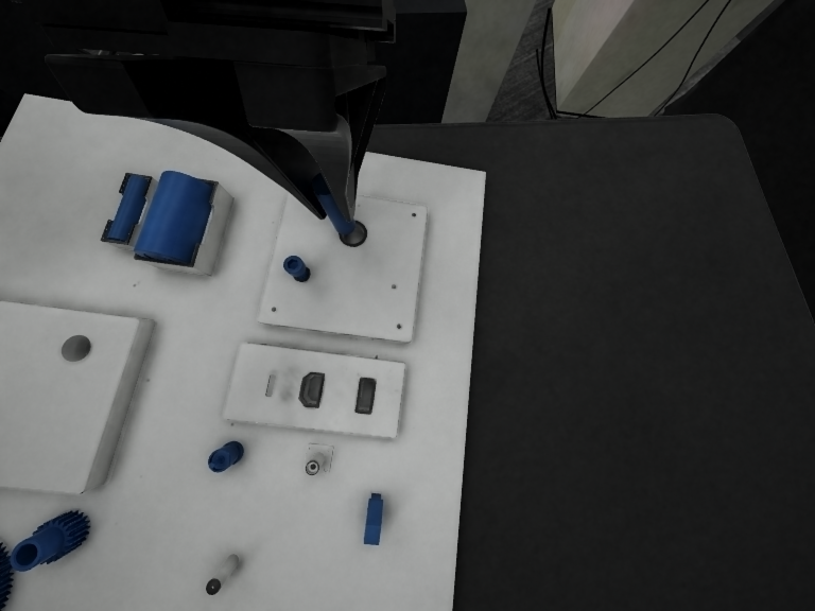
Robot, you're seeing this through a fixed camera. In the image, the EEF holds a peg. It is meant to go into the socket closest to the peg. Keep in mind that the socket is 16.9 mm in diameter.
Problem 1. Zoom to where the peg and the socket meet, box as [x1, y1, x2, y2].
[310, 180, 420, 290]
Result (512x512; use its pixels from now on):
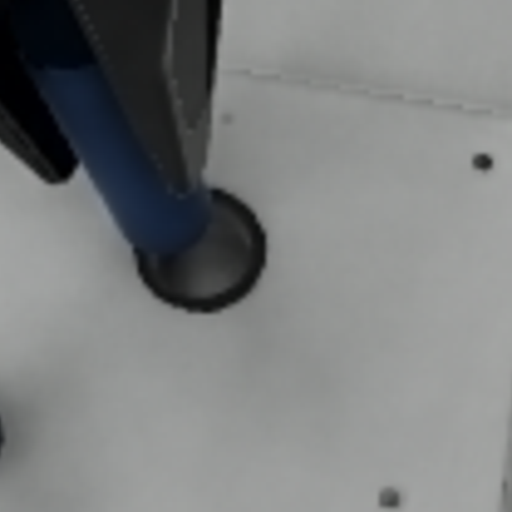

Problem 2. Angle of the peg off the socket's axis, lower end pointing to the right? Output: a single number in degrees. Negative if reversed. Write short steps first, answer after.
Lower end at (164, 210)
30 mm back along its center line: (116, 107)
If it were straight, that would be at (132, 106)
The difference has a component of 15.9 px to the left
At about 7.25 px/mm, that's 15.9 / 7.25 = 2.2 mm
Its top leans asin(2.2 / 30) = 4° that way, so its lower end points to the right
Answer: 4

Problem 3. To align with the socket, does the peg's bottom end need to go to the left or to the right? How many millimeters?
3.9 mm right

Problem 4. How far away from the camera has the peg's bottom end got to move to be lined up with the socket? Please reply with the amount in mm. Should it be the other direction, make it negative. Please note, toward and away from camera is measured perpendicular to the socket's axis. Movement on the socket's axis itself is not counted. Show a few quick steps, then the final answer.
Lower end at (164, 210), socket at (200, 248)
Gap along the axis ≈ 4.1 mm
Pushed straight in, it lands at (168, 222)
Its miss has a component of 32.8 px further from the camera
Scale that way ≈ 5.66 px/mm
Offset = 32.8 / 5.66 = 5.8 mm
Answer: -5.8
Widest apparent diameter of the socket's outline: 104 px
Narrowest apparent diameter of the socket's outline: 96 px
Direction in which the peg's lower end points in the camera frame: [-0.01, 0.18, 0.98]
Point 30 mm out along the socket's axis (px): (174, 152)
